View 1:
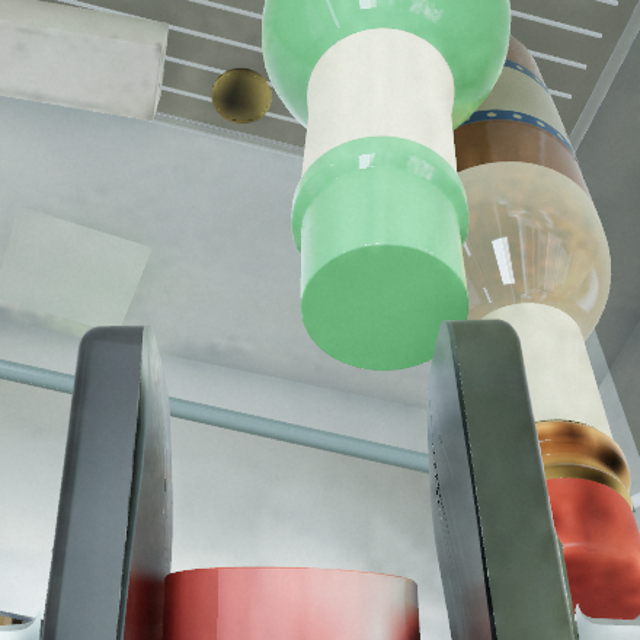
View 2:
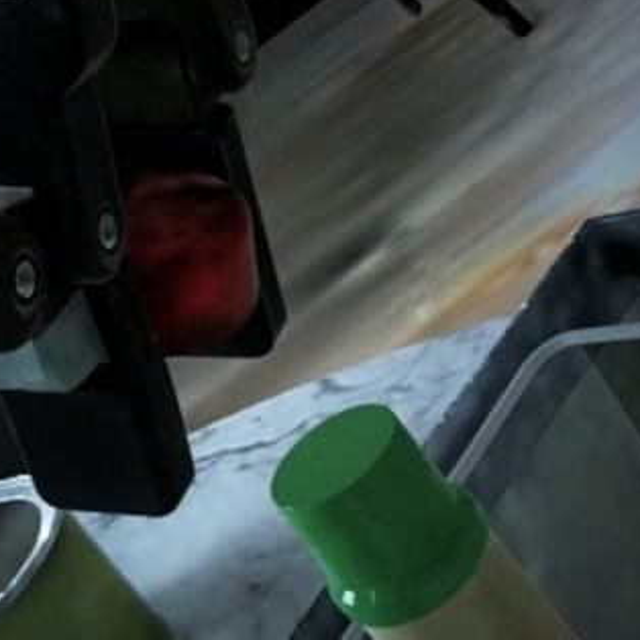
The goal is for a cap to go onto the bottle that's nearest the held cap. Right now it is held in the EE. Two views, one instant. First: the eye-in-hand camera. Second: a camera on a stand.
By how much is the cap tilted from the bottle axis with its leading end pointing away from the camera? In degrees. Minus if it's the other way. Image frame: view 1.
-29

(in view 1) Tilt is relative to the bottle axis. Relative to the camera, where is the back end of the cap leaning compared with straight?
Away from the camera

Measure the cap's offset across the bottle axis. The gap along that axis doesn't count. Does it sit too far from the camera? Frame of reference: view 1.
Yes.

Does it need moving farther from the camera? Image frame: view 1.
No.

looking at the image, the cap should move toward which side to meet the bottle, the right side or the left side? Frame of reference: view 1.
the right side

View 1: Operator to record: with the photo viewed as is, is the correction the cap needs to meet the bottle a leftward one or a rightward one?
Rightward

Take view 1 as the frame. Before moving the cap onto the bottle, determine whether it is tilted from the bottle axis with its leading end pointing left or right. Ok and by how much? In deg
0°
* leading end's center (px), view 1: (290, 580)
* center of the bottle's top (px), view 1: (383, 311)
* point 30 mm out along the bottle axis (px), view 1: (396, 504)
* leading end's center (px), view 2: (166, 300)
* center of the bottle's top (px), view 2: (331, 454)
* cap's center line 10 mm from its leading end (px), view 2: (155, 238)
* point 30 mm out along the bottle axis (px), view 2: (213, 298)
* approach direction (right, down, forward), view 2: [0.55, 0.74, 0.39]
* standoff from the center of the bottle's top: 37.7 mm
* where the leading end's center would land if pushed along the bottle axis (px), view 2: (322, 502)
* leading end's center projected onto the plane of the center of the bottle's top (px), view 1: (300, 323)

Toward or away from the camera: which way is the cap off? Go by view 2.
Toward the camera

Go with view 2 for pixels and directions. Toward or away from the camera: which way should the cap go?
Away from the camera
